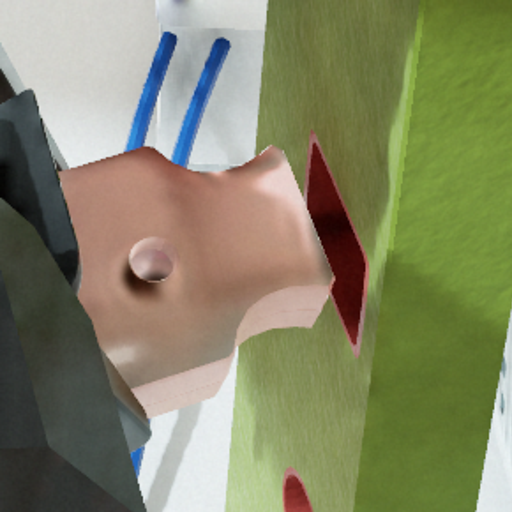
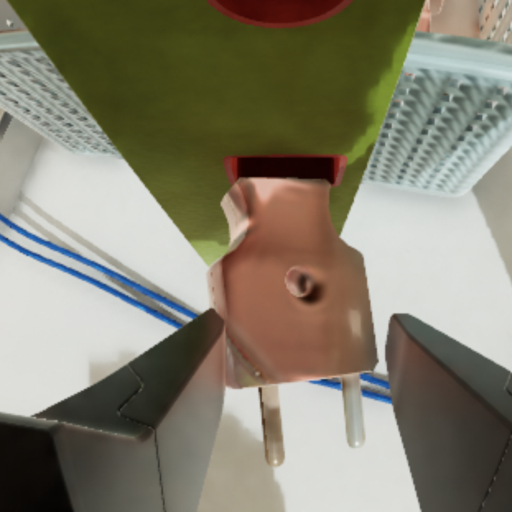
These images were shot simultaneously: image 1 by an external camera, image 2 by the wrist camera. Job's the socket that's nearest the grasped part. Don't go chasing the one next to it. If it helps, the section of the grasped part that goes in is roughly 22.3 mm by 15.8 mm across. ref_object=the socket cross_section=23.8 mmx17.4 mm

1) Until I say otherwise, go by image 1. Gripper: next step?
Tilt the grasped part's rear end 5.0° up in the image and 4.8° away from the camera, pivoting on its leading end. Turn it 20.2° counterclockwise, as seen from its rear end. Shift the grasped part 2.0 mm down in the image and 1.7 mm towards the camera. Then slide it straight in.
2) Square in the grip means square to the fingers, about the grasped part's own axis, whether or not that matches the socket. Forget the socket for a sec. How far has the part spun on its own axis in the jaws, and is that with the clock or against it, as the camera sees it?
17.5 degrees with the clock
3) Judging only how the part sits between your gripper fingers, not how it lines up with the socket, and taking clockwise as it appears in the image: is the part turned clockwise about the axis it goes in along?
Yes
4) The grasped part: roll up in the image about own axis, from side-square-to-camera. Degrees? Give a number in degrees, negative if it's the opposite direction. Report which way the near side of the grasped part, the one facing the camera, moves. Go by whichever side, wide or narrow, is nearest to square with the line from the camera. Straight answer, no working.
20.0
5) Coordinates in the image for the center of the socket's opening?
(334, 243)
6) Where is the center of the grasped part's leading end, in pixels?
(302, 233)
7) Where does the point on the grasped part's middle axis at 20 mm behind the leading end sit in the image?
(161, 271)
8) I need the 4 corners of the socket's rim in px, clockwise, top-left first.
(313, 135), (367, 262), (355, 352), (303, 225)
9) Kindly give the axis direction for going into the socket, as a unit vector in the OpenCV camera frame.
[0.93, -0.17, 0.32]
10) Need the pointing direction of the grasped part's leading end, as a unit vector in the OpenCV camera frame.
[0.88, -0.25, 0.39]
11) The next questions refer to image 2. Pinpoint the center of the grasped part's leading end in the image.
(273, 187)
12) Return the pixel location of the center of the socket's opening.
(285, 172)
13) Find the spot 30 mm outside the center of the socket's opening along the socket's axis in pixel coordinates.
(285, 306)
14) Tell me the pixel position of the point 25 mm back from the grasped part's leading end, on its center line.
(287, 298)
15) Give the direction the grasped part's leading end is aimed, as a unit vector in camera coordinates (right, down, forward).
[-0.11, -0.96, 0.26]
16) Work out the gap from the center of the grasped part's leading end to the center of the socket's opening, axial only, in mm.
3.7
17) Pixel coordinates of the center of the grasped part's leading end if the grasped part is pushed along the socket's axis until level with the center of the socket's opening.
(273, 172)
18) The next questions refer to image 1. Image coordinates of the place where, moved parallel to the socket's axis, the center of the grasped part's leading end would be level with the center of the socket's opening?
(328, 229)
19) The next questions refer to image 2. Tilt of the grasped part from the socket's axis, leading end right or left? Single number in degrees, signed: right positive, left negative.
-6.9
